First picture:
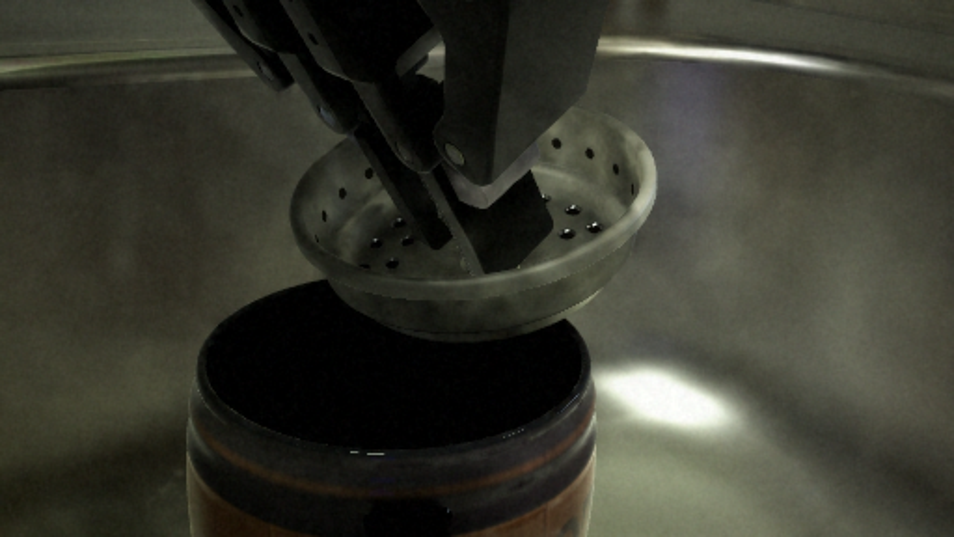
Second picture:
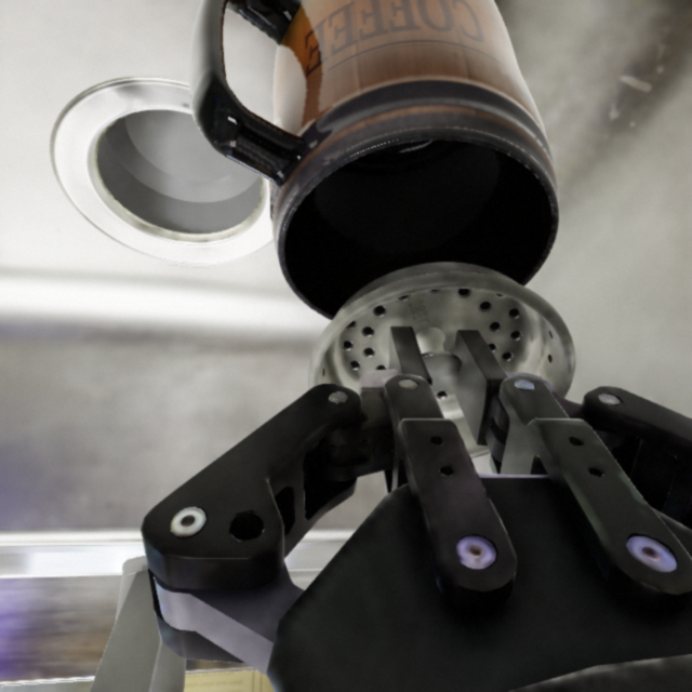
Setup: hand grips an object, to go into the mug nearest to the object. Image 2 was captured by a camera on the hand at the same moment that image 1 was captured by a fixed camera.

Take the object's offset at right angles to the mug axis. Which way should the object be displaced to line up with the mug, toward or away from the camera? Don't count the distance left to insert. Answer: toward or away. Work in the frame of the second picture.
toward
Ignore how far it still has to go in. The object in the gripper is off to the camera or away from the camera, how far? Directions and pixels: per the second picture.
Away from the camera, 31.7 mm.
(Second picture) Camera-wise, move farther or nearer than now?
Nearer
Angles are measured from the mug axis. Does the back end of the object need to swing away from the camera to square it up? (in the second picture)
Yes
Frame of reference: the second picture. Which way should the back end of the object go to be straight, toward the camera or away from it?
Away from the camera, by 16°.
